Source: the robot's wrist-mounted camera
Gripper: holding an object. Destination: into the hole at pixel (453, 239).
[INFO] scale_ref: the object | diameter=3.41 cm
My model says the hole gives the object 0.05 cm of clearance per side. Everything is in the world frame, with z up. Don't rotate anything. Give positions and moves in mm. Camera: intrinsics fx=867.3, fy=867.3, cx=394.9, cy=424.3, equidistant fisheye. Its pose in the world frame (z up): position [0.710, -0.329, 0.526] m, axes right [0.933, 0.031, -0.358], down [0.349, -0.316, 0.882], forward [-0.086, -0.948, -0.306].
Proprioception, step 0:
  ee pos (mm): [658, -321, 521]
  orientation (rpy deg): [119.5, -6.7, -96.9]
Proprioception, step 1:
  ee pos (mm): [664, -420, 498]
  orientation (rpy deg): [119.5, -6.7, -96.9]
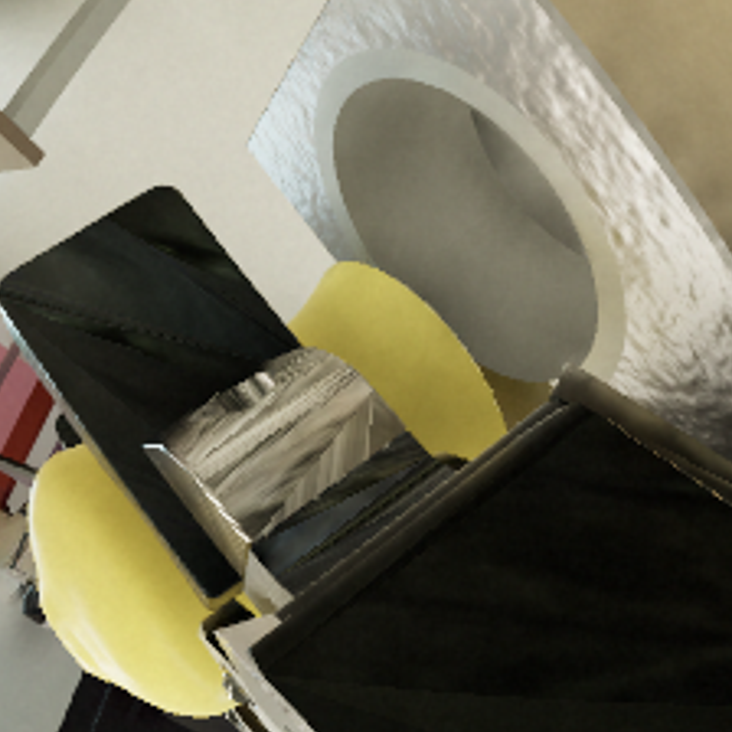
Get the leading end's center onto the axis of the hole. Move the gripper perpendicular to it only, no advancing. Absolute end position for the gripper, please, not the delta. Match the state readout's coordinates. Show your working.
Now at [664, -420, 498]
Move by [-1, 23, -4]
x: 664 - 1 = 663
y: -420 + 23 = -397
z: 498 - 4 = 494
Answer: [663, -397, 494]
